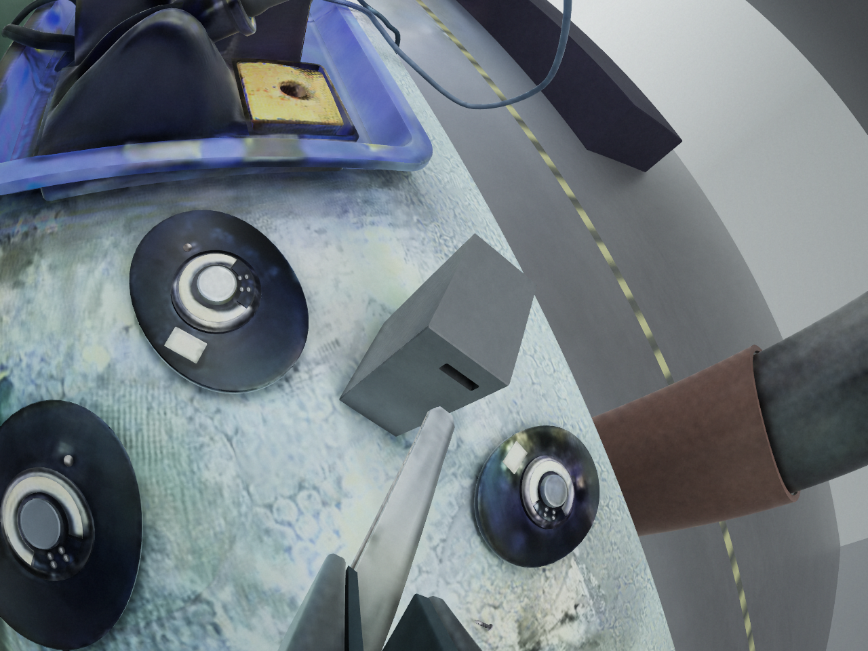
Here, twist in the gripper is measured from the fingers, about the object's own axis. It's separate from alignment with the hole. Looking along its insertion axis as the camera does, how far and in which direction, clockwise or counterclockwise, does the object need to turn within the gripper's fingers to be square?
It needs to turn 14° counterclockwise in the fingers.
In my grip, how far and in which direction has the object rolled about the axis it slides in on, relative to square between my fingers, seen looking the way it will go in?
14° clockwise
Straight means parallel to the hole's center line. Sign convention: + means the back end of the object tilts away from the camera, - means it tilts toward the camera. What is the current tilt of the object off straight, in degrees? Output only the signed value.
-12
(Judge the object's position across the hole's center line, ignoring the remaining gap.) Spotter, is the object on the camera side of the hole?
Yes
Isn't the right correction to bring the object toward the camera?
No
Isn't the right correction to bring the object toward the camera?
No
